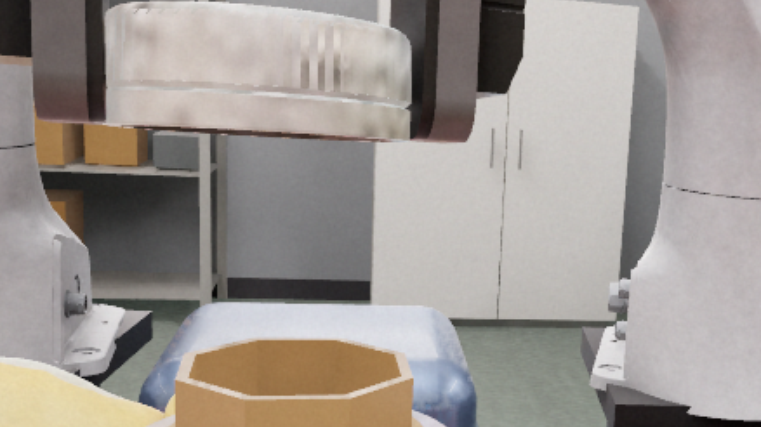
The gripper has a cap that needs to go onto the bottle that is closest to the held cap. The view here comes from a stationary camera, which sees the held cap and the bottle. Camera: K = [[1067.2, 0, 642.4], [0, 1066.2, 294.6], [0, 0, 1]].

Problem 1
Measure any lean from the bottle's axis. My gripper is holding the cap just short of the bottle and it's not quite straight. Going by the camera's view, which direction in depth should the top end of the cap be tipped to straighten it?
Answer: Toward the camera

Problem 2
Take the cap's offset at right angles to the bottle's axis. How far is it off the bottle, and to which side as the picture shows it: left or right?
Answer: 4 mm to the left

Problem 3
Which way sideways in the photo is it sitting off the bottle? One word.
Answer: left

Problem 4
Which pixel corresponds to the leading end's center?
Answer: (262, 134)

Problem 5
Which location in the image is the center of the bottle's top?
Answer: (297, 364)

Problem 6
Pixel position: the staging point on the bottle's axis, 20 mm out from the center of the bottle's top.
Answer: (299, 211)

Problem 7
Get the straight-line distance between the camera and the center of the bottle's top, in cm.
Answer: 14.5 cm

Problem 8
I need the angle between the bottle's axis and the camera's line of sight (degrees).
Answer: 74

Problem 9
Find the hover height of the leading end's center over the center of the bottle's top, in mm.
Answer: 29

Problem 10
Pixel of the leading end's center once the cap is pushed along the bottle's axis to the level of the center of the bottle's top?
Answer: (261, 362)
